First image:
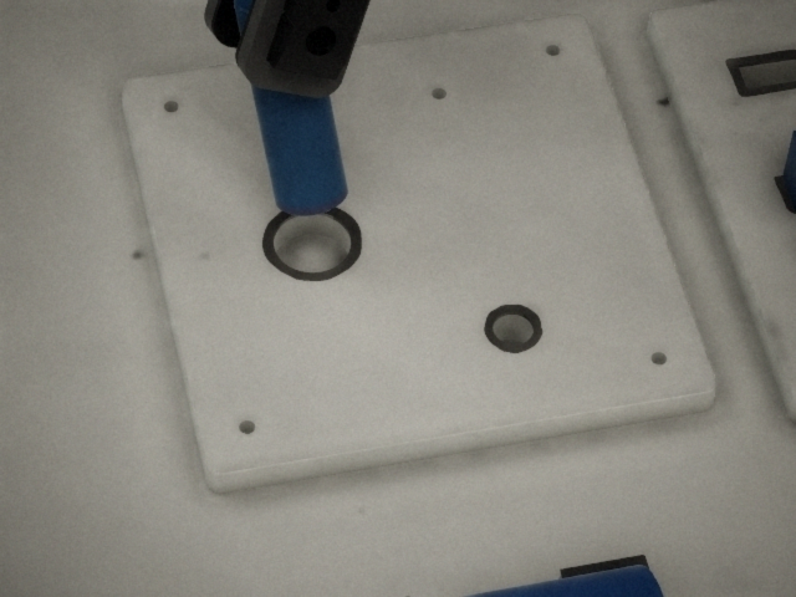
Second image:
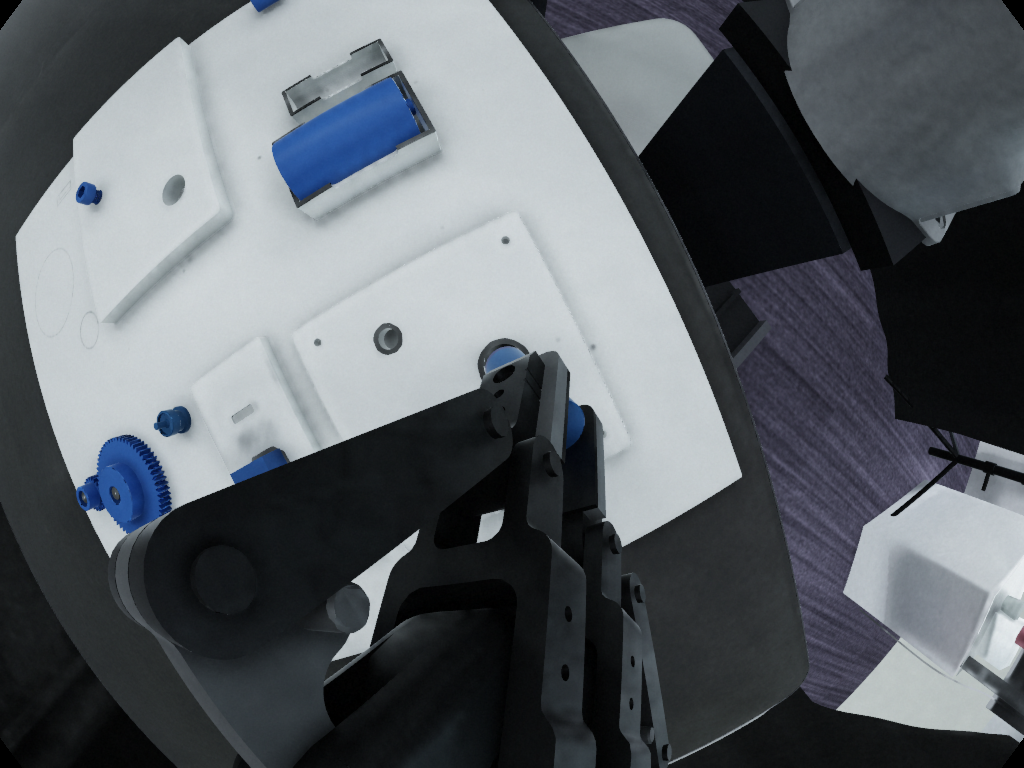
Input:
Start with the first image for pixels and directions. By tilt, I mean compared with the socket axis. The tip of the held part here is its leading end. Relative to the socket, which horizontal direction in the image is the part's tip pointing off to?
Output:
Right
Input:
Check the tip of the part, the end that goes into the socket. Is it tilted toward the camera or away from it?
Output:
Toward the camera
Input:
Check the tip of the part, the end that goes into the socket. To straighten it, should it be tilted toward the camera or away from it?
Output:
Away from it
